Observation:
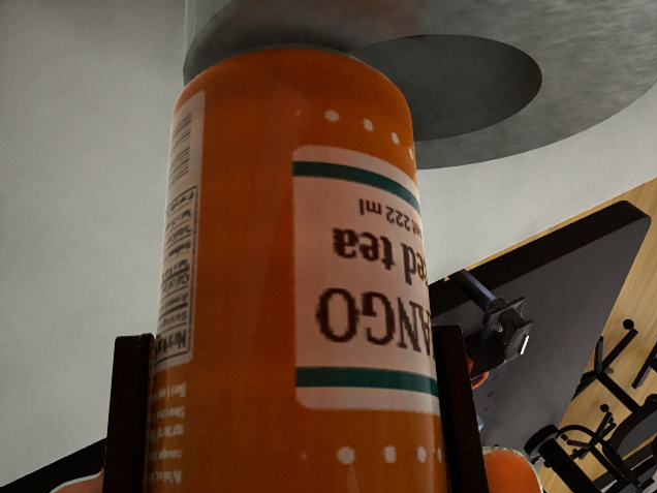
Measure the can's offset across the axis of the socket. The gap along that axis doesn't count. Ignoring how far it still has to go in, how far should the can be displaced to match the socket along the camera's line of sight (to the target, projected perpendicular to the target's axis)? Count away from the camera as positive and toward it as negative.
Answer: +7.5 mm
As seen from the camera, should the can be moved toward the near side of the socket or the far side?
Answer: far
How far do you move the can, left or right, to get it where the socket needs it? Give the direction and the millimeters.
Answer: 31.7 mm right
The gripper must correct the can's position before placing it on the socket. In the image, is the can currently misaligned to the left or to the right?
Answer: To the left
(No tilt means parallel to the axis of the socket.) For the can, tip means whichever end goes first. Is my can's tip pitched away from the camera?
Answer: Yes.
